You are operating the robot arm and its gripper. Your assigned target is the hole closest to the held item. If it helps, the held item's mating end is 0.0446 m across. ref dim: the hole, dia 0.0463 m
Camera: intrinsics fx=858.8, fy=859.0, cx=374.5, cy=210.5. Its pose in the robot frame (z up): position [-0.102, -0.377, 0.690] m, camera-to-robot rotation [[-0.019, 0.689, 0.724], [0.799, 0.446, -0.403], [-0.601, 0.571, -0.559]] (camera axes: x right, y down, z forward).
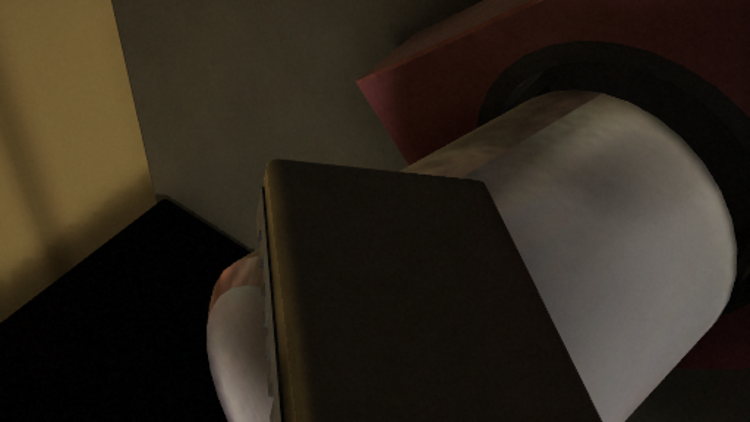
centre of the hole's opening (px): (617, 191)
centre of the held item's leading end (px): (598, 224)
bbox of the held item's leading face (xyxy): [485, 88, 740, 349]
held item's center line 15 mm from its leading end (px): (543, 266)
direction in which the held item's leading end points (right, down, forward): [0.69, -0.41, 0.60]
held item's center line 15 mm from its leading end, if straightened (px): (551, 283)
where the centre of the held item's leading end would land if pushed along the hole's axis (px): (619, 197)
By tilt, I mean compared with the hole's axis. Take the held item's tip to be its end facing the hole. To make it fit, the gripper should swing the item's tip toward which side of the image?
Left
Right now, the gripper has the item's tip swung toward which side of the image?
Right
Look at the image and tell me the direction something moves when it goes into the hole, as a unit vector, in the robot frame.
[0.00, 0.00, -1.00]
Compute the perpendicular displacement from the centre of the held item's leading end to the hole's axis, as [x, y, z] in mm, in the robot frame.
[-0.9, -0.6, 0.0]
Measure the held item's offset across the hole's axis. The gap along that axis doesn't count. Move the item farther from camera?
No
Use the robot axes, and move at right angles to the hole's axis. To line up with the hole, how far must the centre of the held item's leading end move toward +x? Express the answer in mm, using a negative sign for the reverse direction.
-0.9
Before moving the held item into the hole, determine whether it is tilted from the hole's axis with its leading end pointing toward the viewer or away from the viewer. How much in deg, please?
away, 6 degrees
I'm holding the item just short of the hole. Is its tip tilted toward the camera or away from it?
Away from the camera.
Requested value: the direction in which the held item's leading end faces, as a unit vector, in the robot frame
[0.14, 0.13, -0.98]
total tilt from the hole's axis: 11 degrees
